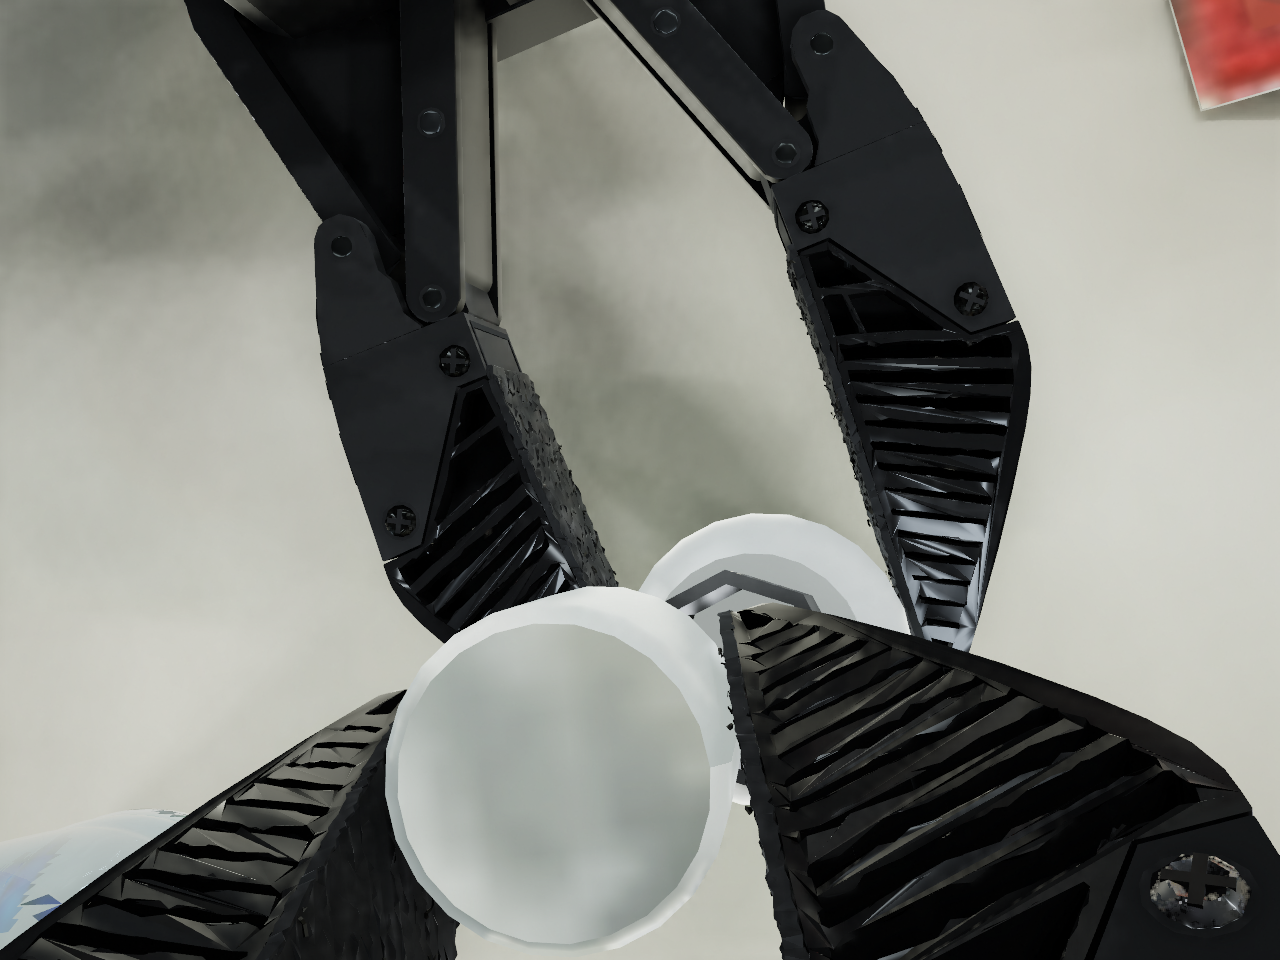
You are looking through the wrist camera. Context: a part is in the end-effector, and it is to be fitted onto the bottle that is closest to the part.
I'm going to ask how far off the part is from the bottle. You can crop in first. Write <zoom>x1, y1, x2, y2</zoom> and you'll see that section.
<zoom>250, 320, 890, 960</zoom>
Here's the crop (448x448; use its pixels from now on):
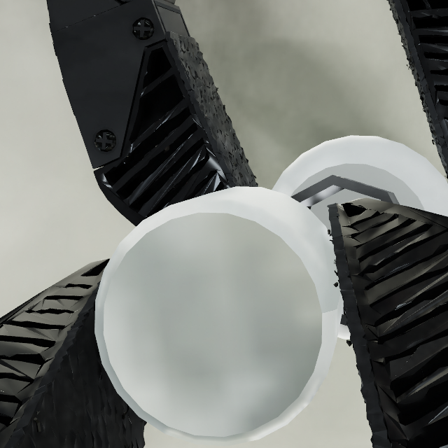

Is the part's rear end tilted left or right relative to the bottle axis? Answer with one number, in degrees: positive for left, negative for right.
-3

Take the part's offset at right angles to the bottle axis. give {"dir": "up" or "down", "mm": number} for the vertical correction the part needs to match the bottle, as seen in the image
{"dir": "up", "mm": 4.4}

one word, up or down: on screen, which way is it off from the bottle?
down

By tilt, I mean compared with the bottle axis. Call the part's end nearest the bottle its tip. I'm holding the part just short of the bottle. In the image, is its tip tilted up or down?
Up

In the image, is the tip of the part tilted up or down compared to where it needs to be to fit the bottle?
up
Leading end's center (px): (247, 284)
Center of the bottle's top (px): (338, 249)
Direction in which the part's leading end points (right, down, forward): [0.12, 0.04, 0.99]

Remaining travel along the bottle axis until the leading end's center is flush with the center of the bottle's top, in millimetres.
Can't tell exactly when looking along the axis: about 0 to 11 mm. A look from the side would help.
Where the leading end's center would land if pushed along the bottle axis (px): (259, 278)
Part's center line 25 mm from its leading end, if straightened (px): (200, 306)
